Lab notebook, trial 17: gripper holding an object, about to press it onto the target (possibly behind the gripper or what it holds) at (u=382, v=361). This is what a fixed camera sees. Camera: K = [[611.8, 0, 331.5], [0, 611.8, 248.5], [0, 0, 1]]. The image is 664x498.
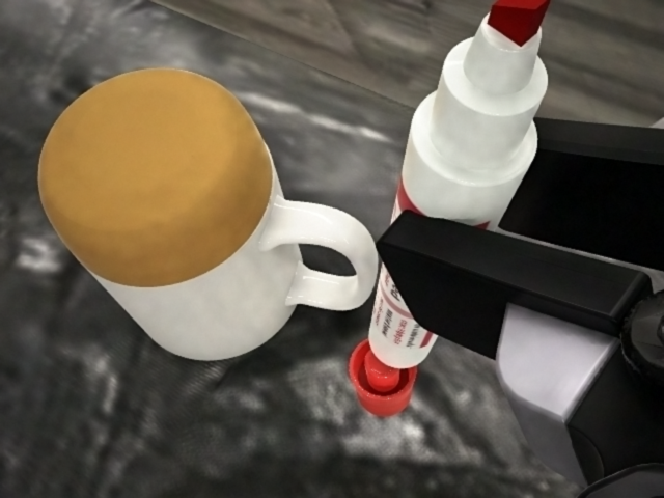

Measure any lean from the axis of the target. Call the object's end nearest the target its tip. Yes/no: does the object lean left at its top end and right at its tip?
no
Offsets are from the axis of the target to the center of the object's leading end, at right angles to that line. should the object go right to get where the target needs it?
no
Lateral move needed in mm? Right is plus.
-5 mm
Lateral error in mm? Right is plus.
5 mm
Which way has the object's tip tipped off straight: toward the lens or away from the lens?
Away from the lens, by 3°.
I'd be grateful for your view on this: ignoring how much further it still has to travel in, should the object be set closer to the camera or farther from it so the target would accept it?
closer
